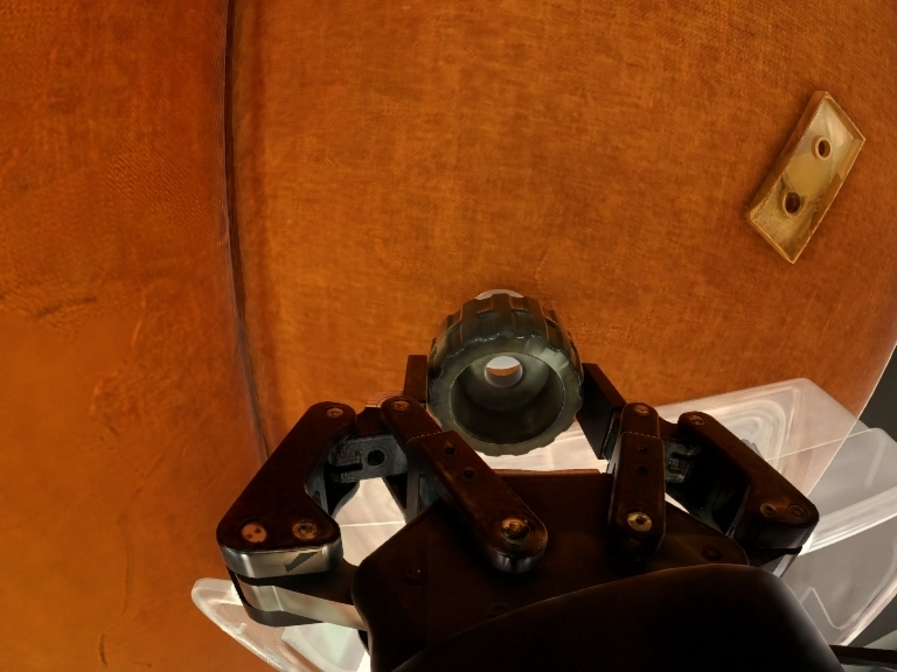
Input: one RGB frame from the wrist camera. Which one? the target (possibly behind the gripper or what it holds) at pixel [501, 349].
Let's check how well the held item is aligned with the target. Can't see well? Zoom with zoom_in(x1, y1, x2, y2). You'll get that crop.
zoom_in(400, 230, 620, 450)
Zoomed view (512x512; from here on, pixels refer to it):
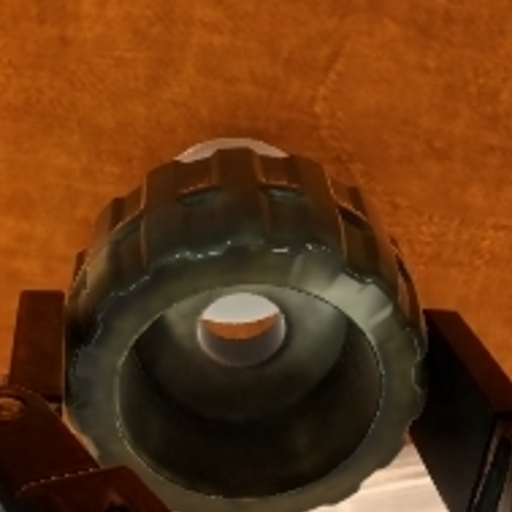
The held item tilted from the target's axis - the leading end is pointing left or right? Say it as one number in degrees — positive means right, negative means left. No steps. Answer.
-1
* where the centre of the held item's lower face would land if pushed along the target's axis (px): (237,287)
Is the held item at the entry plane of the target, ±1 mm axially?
no
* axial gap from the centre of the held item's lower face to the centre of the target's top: 4.7 mm
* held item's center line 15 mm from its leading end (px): (243,347)
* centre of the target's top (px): (237,276)
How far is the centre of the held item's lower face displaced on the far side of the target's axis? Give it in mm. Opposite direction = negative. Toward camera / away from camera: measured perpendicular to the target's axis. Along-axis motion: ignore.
2.3
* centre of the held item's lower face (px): (238,301)
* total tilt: 1°
